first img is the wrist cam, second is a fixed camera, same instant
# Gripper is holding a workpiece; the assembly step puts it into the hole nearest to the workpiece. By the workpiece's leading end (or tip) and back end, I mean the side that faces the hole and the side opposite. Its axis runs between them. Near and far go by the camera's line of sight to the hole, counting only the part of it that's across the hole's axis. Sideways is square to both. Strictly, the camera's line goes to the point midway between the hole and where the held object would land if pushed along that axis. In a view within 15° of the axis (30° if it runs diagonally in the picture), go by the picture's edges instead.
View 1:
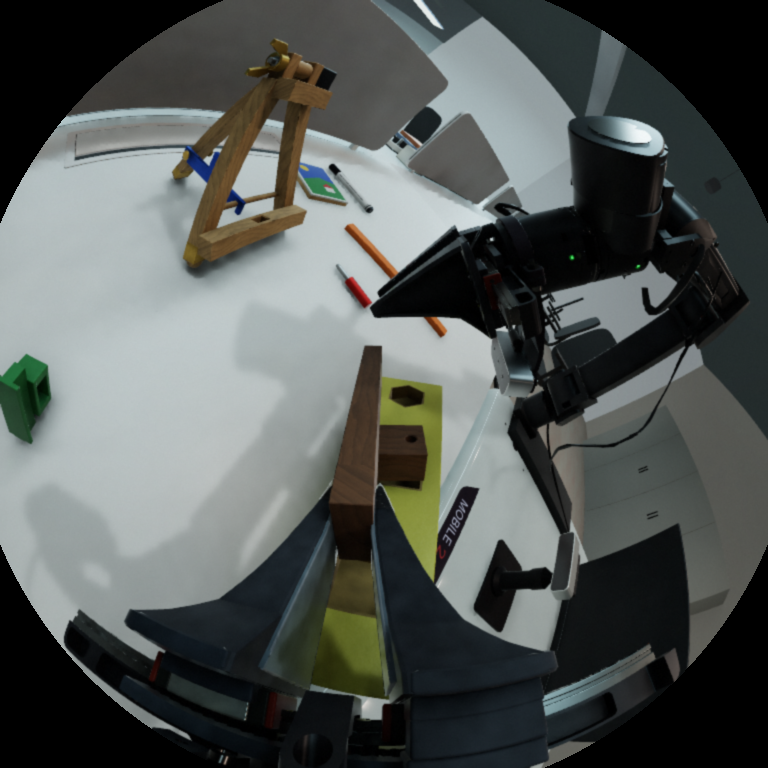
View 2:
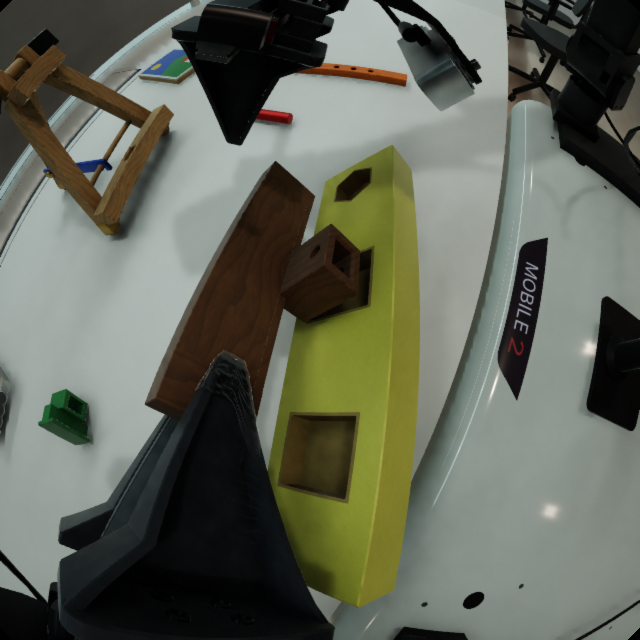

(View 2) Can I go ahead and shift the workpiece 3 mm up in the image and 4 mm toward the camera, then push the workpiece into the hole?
Not yet. That move goes the wrong way. Tilt the workpiece's back end 2° down in the image and 8° toward the camera, pivoting on its leading end. Roll it 9° clockwise, as seen from its back end. Shift the workpiece 3 mm up in the image and 4 mm away from the camera. Then slide it straight in.

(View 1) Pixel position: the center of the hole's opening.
(393, 465)

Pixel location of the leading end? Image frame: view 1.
(395, 464)

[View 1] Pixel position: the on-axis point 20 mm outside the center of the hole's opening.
(397, 442)

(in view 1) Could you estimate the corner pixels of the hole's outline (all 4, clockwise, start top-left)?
(371, 443), (423, 452), (419, 489), (360, 479)

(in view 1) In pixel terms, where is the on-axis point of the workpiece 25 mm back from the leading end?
(397, 431)

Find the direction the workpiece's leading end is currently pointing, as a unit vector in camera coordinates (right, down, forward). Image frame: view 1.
[-0.01, 0.90, 0.43]

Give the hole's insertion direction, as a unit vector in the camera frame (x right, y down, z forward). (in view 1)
[-0.07, 0.83, 0.55]

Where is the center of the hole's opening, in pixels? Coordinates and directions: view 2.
(339, 285)

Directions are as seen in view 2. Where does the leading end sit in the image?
(332, 286)

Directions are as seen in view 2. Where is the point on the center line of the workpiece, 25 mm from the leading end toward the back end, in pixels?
(292, 253)

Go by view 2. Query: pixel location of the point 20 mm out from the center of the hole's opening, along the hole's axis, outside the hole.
(311, 263)

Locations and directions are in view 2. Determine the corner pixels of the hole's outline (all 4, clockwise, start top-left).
(317, 270), (371, 248), (367, 304), (308, 321)

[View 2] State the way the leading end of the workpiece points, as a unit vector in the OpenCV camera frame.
[0.70, 0.51, 0.51]

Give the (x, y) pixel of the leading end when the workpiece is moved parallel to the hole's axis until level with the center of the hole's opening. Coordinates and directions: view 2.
(340, 292)

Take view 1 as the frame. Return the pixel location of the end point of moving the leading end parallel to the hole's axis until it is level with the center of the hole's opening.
(394, 470)

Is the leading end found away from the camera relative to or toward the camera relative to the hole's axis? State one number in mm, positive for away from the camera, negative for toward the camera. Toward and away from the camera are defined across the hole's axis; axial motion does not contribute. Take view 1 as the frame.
-5

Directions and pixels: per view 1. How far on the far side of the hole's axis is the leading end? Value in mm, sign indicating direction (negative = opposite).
-5
